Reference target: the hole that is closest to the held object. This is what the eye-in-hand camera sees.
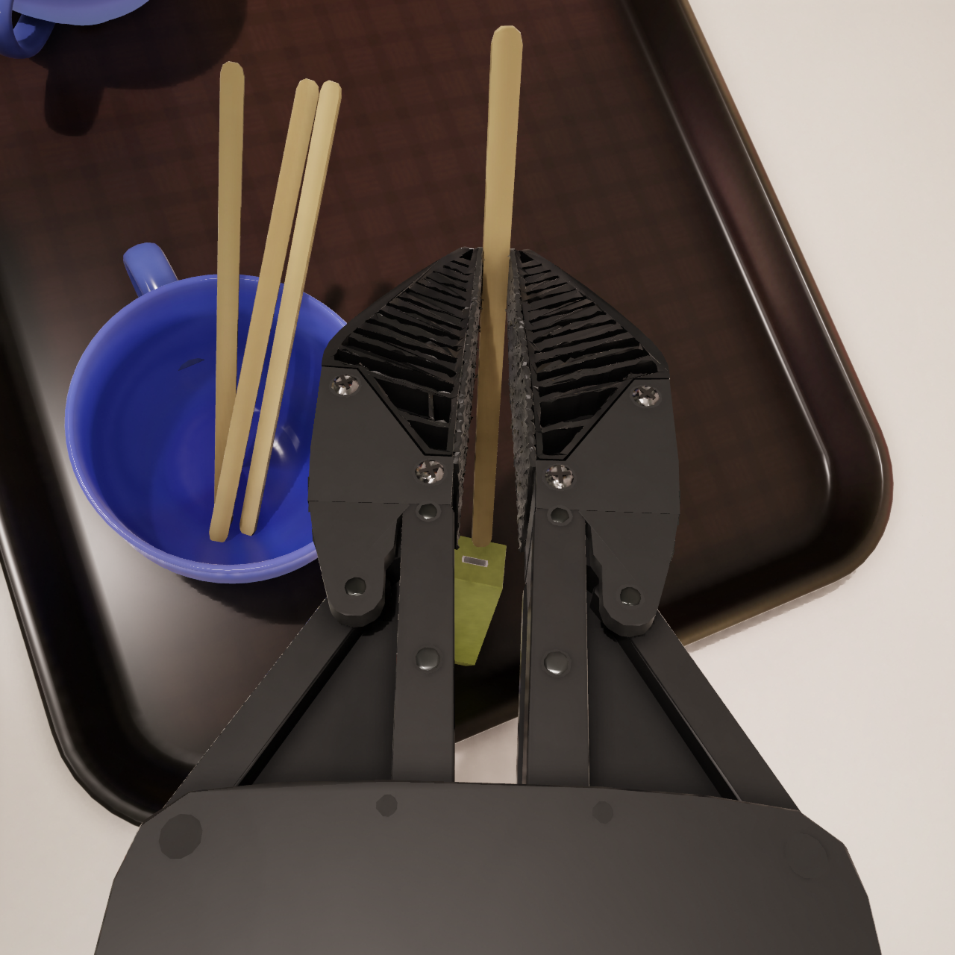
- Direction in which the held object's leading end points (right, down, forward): [-0.03, 0.73, 0.68]
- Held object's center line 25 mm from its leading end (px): (484, 483)
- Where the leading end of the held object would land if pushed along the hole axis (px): (475, 562)
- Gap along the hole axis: 8.1 mm
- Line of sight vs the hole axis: 40°
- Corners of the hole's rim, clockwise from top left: (464, 556), (486, 560), (485, 566), (463, 561)
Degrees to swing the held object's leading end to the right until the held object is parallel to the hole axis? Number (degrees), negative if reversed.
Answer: -10
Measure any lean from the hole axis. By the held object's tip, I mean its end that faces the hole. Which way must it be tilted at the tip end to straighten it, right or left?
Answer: left
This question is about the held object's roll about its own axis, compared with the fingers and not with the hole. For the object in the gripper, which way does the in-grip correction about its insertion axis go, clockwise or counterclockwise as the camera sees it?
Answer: clockwise
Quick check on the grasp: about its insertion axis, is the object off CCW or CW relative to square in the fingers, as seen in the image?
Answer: CCW
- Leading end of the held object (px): (481, 545)
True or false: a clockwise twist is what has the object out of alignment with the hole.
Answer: False
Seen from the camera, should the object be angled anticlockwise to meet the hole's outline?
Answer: No
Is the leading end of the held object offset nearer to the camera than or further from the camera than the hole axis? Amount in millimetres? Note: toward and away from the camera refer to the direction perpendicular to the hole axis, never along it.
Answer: 0.3 mm nearer
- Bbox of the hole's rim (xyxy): [463, 556, 486, 566]
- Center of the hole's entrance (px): (474, 561)
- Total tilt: 10°
